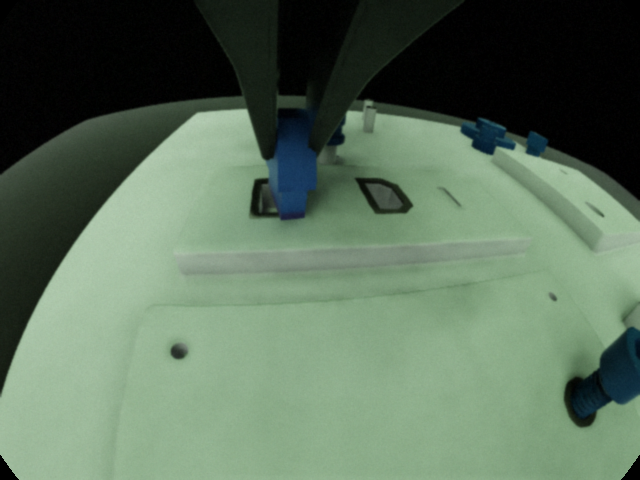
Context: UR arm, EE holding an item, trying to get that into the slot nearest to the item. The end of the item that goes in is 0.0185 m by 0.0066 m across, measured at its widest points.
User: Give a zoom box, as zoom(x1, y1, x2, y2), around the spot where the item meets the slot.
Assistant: zoom(190, 70, 370, 250)
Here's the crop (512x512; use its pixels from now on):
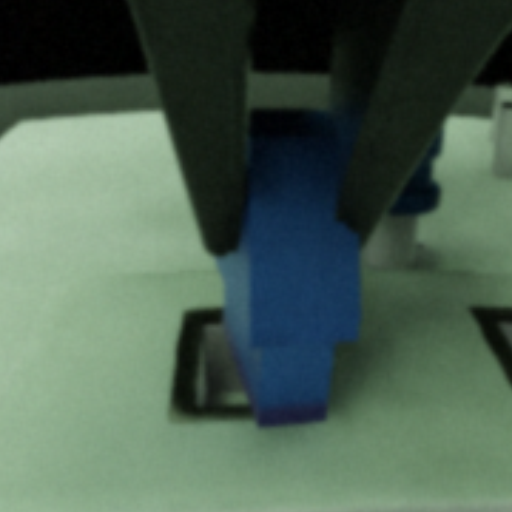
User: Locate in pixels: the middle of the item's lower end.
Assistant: (270, 370)
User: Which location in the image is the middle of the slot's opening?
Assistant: (232, 356)
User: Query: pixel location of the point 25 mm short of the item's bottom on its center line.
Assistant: (289, 132)
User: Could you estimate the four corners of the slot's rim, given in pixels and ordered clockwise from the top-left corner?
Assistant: (201, 317), (264, 315), (269, 404), (193, 406)
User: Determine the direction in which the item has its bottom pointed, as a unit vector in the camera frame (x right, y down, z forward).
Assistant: [-0.13, 0.75, 0.65]
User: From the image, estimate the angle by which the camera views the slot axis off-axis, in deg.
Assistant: 60°
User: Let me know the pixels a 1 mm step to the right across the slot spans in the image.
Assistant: 9.2
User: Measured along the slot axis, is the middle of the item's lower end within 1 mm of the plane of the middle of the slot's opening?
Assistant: Yes
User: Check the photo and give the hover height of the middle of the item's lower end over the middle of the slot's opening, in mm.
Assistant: 1 mm
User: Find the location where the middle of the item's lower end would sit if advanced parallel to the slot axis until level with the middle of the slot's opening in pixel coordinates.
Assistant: (270, 378)
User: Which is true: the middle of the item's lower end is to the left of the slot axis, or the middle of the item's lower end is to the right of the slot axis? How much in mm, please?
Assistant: Right, 4 mm
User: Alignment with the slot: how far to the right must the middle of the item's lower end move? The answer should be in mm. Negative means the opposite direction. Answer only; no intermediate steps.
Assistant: -4
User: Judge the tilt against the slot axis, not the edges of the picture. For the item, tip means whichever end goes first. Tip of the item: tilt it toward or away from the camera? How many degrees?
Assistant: Toward, 3°
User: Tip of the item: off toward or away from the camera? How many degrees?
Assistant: Away, 3°
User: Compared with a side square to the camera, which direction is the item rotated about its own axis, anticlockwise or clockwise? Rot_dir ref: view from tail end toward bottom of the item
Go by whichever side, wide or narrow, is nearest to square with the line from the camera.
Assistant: Anticlockwise
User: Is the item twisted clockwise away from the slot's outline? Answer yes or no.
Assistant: No
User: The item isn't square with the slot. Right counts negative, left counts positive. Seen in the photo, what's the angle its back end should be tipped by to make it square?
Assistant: 3°
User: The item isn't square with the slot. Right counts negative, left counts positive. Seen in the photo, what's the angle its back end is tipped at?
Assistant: -3°
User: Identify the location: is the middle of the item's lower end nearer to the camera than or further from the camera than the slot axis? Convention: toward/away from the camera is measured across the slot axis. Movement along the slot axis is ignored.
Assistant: Nearer
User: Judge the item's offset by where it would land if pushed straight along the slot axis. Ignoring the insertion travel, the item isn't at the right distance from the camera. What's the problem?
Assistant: It's too close to the camera.
